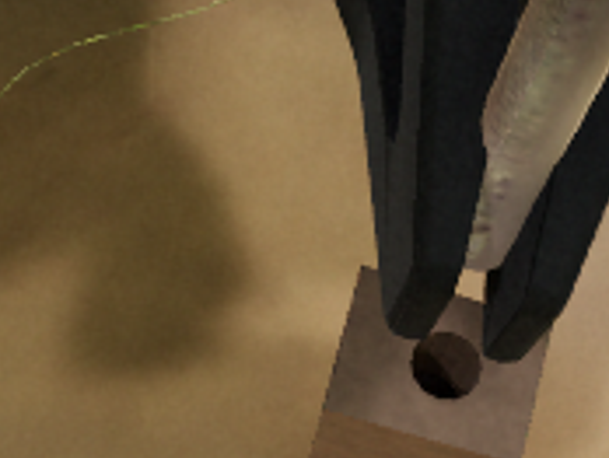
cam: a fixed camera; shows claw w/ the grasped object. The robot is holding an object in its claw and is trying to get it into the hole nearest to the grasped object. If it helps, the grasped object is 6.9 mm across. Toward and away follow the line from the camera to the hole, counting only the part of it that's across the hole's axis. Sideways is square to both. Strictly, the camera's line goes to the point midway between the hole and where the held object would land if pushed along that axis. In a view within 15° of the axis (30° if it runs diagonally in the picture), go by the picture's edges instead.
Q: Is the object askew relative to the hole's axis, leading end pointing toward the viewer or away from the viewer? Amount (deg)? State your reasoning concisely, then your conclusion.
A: Leading end at [471, 239]
20 mm back along its center line: [539, 97]
If it were straight, that would be at [520, 132]
The difference has a component of 42.8 px away from the viewer
At about 12.24 px/mm, that's 42.8 / 12.24 = 3.5 mm
Its tail end leans asin(3.5 / 20) = 10° that way, so its leading end points toward the viewer
So: Toward, 10°
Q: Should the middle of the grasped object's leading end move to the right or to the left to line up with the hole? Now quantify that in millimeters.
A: Right, 3.2 mm
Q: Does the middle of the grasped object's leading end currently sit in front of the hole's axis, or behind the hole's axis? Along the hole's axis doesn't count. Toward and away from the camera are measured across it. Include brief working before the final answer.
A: Leading end at [471, 239], hole at [446, 365]
Gap along the axis ≈ 28.3 mm
Pushed straight in, it lands at [424, 342]
Its miss has a component of 10.6 px away from the viewer
Scale that way ≈ 8.88 px/mm
Offset = 10.6 / 8.88 = 1.2 mm
So: Behind
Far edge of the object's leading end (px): [486, 209]
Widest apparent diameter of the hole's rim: 73 px
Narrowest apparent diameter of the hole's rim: 66 px
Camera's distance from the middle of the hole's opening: 14.9 cm
